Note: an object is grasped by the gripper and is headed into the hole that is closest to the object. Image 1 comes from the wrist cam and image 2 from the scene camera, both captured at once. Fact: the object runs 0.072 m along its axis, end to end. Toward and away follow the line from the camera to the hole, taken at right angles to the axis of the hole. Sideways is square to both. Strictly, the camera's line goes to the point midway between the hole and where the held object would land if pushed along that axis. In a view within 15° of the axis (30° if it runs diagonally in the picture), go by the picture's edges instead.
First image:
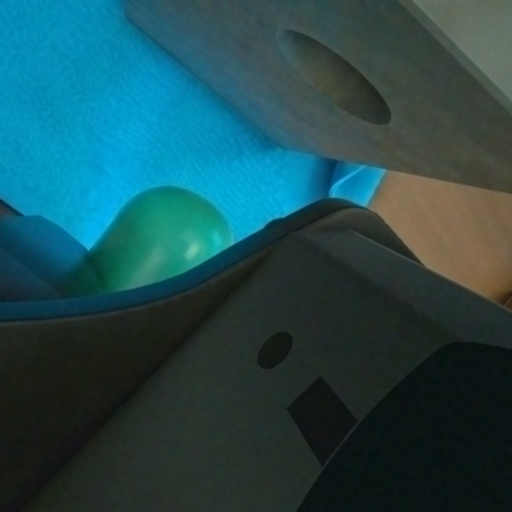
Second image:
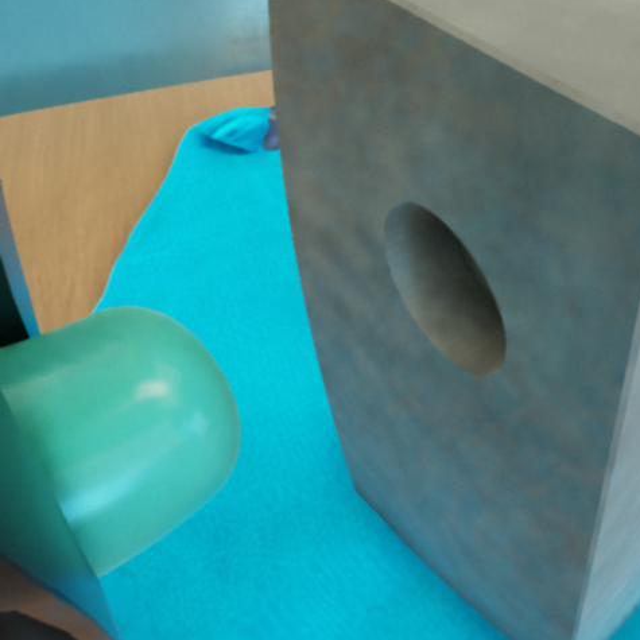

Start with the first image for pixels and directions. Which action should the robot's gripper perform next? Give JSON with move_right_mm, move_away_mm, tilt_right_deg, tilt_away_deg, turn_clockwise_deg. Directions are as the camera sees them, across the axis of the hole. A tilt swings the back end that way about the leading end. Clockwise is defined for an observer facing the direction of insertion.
{"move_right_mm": 2.4, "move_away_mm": 0.1, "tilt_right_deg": 8, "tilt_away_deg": 4, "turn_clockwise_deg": 0}
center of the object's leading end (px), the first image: (216, 207)
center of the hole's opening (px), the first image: (332, 79)
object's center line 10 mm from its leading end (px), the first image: (175, 247)
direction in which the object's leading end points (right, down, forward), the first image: [0.72, -0.69, -0.10]
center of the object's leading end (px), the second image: (230, 387)
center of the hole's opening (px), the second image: (439, 292)
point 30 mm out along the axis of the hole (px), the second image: (225, 406)
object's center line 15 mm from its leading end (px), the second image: (107, 426)
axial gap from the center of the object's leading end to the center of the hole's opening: 28 mm
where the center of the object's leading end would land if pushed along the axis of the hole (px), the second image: (428, 284)
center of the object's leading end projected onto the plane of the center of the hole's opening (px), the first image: (321, 70)

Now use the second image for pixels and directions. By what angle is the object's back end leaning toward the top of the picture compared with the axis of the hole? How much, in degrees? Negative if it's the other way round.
8

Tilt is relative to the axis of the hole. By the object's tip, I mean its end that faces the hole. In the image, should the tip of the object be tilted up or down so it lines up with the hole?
up
